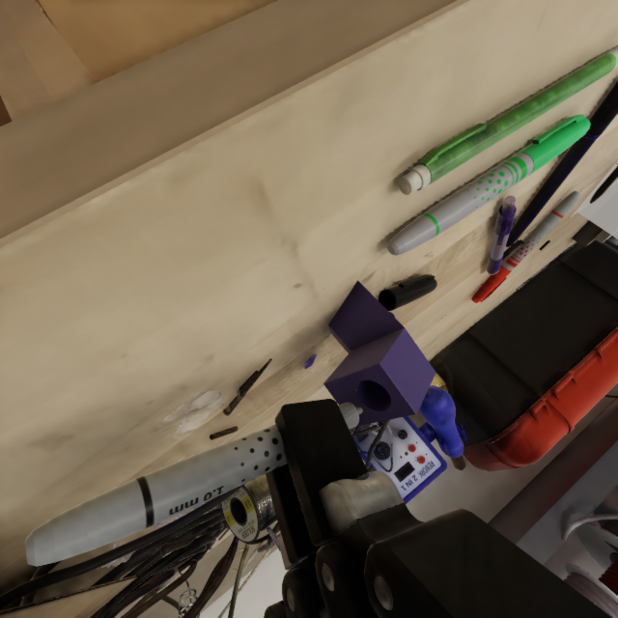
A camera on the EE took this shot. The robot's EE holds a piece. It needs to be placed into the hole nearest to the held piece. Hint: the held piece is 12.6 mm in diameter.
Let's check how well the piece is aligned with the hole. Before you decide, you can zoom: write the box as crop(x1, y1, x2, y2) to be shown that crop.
crop(310, 350, 410, 450)
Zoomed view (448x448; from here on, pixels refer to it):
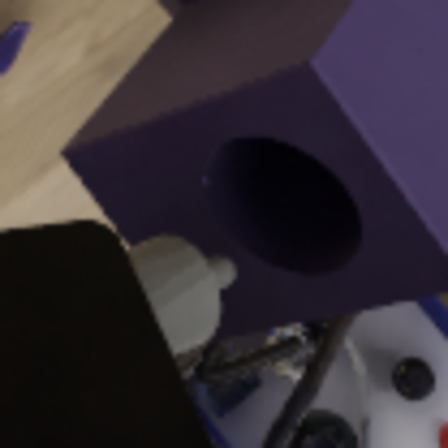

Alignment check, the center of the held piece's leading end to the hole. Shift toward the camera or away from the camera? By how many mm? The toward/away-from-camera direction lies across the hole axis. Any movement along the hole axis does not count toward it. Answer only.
toward, 1.0 mm

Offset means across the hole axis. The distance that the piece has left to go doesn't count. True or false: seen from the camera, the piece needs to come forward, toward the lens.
True

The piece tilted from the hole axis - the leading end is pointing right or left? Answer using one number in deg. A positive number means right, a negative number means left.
+23

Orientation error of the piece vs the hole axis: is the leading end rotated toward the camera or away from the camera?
away

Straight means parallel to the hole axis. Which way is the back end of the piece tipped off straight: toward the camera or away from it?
The back end is tipped toward the camera.
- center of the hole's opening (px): [281, 206]
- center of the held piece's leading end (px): [230, 267]
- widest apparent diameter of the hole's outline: 176 px
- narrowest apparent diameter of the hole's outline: 114 px
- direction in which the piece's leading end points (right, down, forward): [0.77, -0.09, 0.64]
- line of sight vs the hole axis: 48°
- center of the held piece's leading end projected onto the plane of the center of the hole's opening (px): [269, 206]
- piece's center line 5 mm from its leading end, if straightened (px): [205, 305]
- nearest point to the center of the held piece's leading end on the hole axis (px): [241, 267]
